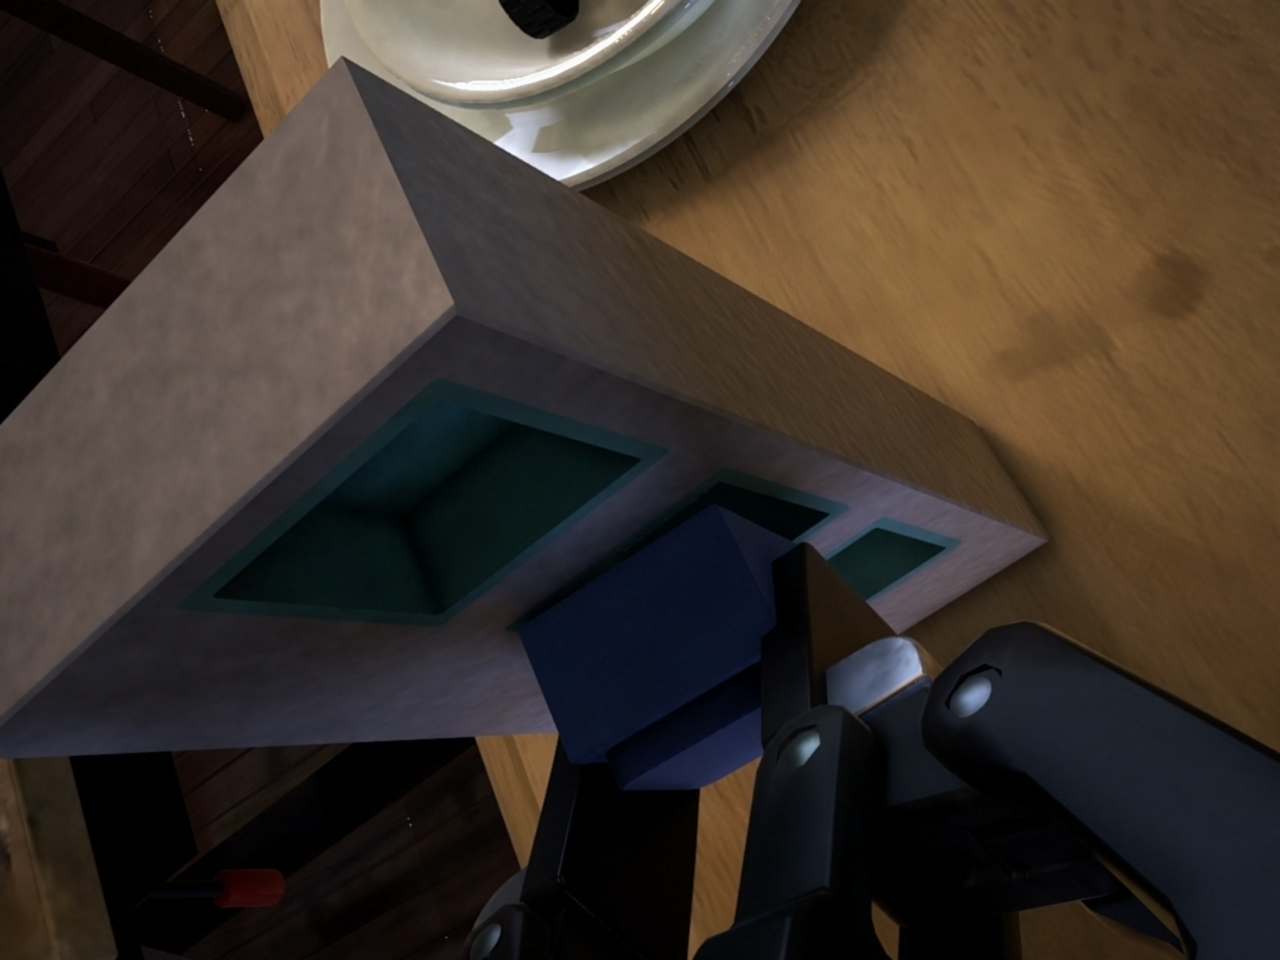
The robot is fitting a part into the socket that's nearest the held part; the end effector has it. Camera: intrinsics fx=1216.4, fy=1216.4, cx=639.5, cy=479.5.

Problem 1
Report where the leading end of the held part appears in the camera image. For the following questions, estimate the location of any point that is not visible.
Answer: (666, 585)
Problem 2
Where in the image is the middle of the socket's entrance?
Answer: (685, 565)
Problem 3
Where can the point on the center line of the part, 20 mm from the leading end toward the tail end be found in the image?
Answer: (728, 717)
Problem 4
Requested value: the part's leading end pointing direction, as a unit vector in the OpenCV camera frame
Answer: [-0.39, -0.82, 0.41]
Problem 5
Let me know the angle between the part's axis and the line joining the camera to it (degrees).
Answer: 71°
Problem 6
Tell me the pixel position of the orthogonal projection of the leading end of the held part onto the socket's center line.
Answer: (690, 574)
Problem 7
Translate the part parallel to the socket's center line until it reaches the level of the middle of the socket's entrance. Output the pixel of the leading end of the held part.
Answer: (662, 576)
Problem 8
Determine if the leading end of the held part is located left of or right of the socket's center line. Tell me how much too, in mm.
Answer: left, 4 mm
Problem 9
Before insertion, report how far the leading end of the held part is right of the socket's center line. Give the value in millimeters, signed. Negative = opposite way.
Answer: -4
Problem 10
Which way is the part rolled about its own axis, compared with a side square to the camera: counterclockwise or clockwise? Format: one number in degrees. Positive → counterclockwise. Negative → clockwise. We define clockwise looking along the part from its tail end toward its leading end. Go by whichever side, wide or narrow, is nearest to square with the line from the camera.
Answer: 20
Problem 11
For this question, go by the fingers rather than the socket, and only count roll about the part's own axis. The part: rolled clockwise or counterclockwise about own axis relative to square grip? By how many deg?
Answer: clockwise, 6°
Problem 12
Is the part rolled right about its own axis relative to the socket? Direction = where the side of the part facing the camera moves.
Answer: yes
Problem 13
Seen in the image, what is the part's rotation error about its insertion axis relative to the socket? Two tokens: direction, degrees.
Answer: clockwise 7
